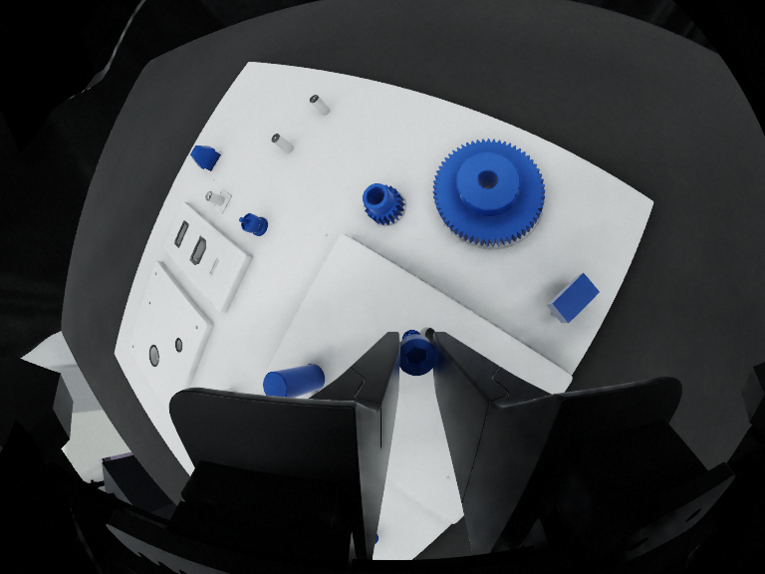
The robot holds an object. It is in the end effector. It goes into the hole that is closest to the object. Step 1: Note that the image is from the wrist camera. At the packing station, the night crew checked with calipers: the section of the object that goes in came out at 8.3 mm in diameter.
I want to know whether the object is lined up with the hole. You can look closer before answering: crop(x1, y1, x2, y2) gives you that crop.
crop(360, 290, 460, 390)
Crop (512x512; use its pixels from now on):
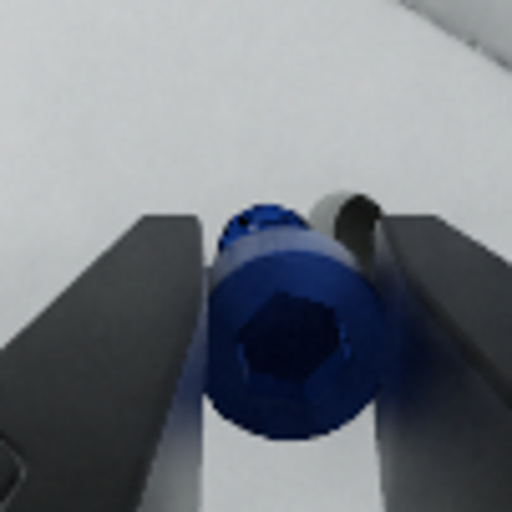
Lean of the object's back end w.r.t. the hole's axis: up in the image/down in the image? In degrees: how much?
10 deg down
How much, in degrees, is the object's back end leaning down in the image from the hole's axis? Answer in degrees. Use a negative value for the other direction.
10
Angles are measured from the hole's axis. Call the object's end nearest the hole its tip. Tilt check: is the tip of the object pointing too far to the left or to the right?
left
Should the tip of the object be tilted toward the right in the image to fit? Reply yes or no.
yes
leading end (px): [266, 252]
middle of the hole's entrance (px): [345, 236]
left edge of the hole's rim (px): [302, 236]
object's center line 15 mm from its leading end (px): [279, 296]
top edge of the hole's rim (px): [345, 191]
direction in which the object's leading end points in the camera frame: [0.03, -0.06, 1.00]
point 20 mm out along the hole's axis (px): [297, 245]
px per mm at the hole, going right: 9.7
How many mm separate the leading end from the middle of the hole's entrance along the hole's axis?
Hard to tell from nearly end-on: probably 29 to 47 mm. A side view would help.
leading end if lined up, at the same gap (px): [260, 252]
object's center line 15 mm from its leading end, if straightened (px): [212, 261]
